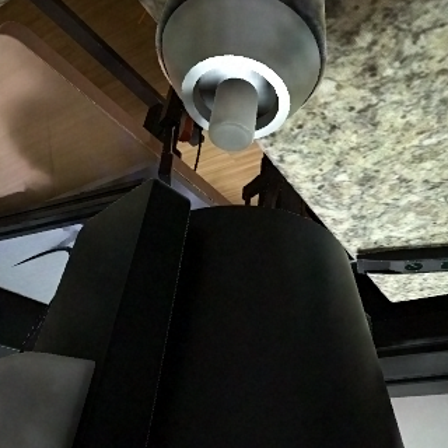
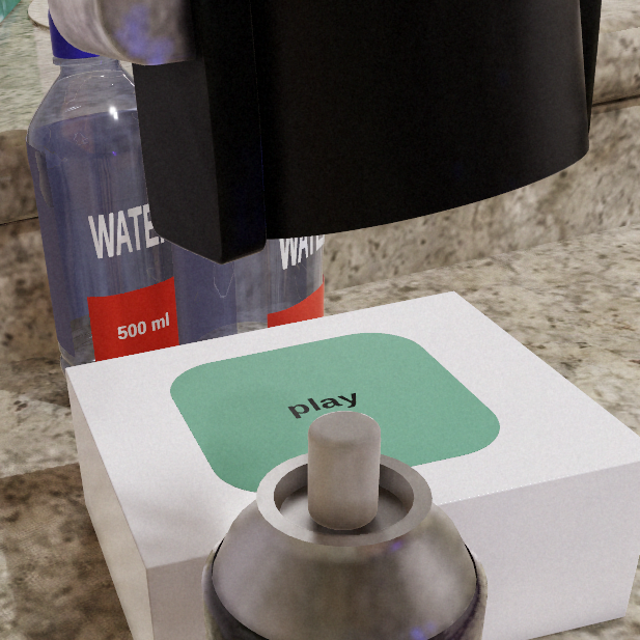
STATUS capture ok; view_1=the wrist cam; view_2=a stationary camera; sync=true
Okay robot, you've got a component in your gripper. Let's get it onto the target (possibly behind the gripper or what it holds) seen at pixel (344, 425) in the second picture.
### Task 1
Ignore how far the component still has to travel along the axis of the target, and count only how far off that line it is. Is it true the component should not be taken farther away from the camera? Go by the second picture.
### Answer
Yes

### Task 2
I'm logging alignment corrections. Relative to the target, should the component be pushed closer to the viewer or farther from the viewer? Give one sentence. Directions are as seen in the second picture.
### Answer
It should be pushed closer to the viewer.

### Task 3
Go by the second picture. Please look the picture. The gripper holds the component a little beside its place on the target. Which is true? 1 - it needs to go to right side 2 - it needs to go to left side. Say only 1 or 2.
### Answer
2

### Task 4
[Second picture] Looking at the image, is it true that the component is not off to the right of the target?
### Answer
No

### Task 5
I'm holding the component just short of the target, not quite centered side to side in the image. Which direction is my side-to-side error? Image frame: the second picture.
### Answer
Rightward.

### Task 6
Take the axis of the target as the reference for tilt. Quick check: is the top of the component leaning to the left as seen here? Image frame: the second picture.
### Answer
Yes.

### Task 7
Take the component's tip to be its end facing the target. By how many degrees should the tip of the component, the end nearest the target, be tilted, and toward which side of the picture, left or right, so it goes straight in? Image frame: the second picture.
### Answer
11° to the left

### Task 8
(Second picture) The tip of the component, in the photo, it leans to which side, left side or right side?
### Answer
right

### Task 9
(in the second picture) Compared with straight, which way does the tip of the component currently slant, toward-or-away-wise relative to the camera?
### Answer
Toward the camera

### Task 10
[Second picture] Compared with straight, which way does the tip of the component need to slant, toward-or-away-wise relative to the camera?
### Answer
Away from the camera

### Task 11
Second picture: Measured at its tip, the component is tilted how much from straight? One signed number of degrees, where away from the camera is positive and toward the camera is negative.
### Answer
-9°
